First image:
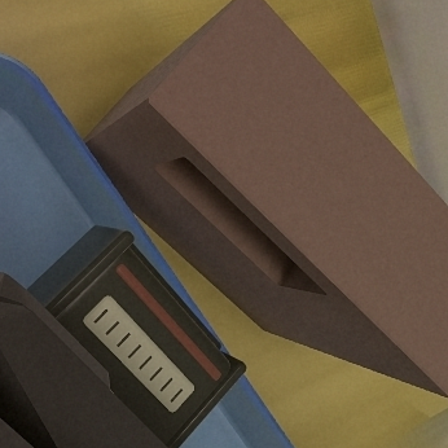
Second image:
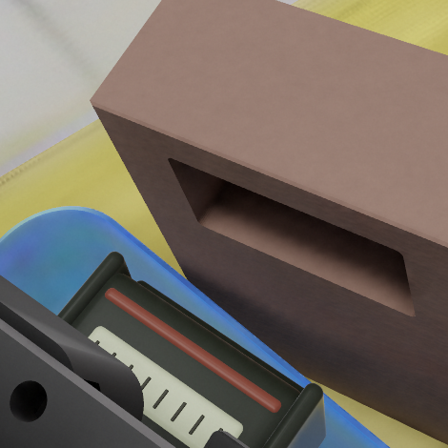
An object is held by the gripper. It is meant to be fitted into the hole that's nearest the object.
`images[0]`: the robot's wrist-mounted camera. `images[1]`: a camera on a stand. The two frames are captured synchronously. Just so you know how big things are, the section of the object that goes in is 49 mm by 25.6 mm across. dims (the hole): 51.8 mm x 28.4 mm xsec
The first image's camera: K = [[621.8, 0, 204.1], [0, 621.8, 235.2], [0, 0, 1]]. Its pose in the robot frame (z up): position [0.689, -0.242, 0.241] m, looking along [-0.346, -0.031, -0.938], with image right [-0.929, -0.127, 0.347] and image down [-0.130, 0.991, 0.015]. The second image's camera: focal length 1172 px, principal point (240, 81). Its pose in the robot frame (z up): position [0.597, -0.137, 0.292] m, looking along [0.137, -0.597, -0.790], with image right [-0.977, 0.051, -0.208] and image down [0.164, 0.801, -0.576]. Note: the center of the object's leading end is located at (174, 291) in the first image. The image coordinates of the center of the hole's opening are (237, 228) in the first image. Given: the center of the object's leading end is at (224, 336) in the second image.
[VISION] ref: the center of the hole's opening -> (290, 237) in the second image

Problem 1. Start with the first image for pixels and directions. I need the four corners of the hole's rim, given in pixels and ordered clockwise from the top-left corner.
(151, 166), (184, 156), (328, 295), (277, 285)

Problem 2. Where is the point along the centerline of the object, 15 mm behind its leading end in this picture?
(134, 333)

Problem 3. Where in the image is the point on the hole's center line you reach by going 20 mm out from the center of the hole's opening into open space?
(190, 287)

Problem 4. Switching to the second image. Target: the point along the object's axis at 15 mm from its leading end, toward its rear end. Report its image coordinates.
(176, 399)

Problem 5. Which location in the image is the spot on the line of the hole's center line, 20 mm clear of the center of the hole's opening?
(240, 322)

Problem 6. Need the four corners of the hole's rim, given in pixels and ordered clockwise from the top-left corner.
(166, 156), (402, 252), (416, 318), (199, 224)

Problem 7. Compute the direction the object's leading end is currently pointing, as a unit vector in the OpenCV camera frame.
[0.59, -0.70, 0.41]

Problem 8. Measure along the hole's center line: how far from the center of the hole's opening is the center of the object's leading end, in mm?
23 mm

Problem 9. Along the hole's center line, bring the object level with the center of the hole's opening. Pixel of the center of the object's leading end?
(283, 236)

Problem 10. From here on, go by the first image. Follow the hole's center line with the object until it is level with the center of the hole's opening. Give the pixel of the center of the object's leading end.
(229, 223)

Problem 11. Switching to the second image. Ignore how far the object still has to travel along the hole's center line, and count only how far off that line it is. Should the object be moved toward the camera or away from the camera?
toward the camera

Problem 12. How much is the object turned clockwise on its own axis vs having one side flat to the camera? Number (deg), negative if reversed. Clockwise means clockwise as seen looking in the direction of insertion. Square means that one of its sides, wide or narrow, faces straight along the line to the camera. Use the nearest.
-18

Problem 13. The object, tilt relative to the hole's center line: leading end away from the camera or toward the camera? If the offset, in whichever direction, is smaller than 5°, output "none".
none

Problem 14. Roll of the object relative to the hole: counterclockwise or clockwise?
Clockwise
